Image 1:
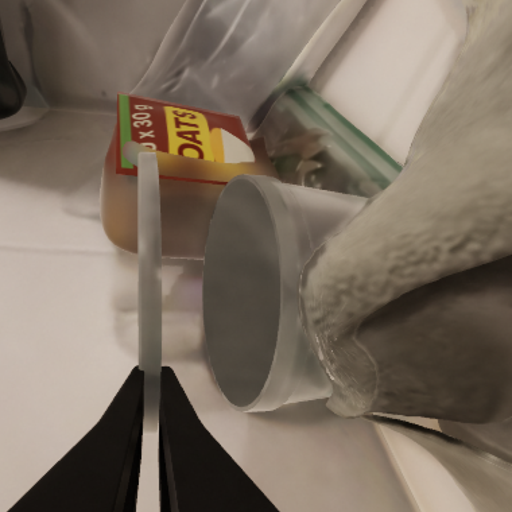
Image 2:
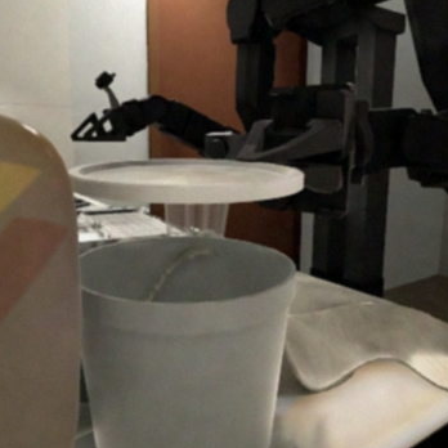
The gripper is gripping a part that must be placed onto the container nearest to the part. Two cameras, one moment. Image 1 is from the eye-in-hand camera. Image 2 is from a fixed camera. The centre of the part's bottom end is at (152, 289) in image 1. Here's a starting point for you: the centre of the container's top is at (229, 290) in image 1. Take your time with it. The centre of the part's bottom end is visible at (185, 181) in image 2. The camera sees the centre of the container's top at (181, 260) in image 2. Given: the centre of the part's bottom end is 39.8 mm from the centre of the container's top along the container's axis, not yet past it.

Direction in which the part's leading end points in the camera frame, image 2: [0.00, 0.98, 0.20]
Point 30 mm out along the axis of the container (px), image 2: (180, 202)

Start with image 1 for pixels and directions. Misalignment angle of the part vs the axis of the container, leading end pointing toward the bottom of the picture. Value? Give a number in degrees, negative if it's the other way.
-1
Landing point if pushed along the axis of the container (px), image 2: (185, 255)
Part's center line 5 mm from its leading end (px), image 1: (141, 289)
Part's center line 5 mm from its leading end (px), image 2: (185, 171)
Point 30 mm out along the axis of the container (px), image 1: (170, 289)
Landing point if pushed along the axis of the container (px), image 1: (236, 290)
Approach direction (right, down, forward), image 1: [0.99, 0.03, 0.14]

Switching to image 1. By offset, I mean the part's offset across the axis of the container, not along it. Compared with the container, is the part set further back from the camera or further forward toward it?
Further forward

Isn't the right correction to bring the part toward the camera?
No

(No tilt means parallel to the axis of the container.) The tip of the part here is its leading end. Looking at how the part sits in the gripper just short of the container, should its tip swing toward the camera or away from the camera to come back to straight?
Its tip should swing 3° away from the camera.

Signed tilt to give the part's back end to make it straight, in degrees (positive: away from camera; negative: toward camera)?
-3°
